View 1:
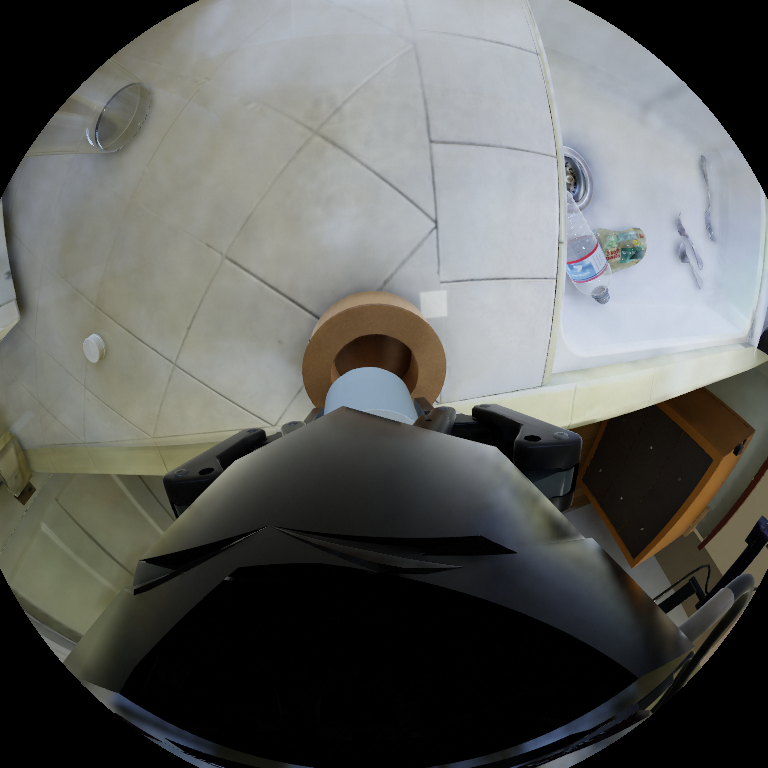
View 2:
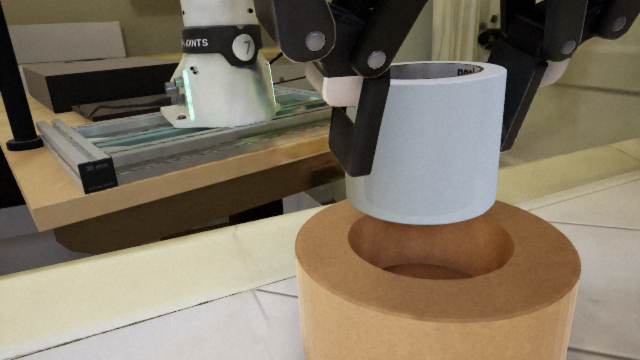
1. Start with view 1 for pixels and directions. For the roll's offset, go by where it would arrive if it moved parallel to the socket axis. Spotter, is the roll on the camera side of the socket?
No

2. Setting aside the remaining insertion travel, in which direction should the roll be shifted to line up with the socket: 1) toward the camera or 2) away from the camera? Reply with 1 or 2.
1

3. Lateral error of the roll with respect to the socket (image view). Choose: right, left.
Left

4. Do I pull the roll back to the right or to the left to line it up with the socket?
right
